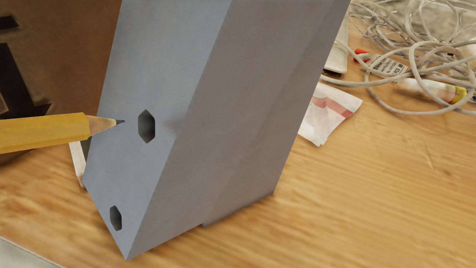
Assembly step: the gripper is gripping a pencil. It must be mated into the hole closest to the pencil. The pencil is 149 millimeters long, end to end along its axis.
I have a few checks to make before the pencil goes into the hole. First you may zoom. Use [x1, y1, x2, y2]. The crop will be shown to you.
[20, 48, 240, 268]
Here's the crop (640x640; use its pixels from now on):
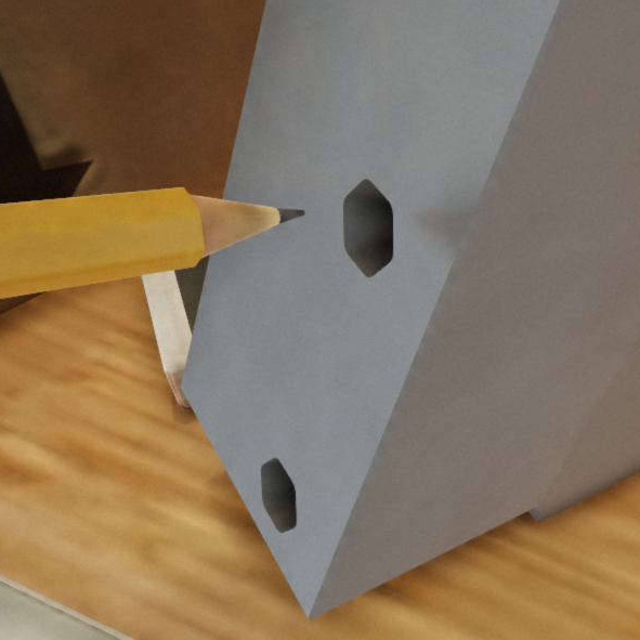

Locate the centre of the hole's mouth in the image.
[367, 228]

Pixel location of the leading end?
[304, 212]

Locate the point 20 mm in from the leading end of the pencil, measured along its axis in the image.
[91, 239]

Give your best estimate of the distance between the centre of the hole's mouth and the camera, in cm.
9.8 cm

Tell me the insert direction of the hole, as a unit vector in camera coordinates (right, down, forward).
[0.63, -0.10, 0.77]

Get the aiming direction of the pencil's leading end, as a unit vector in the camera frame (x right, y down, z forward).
[0.66, -0.16, 0.74]

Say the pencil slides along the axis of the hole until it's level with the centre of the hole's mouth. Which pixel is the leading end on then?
[373, 208]

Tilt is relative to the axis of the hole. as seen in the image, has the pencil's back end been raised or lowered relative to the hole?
it's been lowered.

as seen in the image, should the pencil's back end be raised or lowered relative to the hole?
it should be raised.

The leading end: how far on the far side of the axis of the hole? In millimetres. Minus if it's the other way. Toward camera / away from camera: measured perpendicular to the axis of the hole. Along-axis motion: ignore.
-2

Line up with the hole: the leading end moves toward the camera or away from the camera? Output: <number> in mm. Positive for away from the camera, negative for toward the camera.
2

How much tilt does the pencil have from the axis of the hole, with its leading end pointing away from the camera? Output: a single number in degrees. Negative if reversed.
-3

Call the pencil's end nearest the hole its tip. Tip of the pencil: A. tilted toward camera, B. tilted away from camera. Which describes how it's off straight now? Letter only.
A

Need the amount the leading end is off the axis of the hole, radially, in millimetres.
3 mm
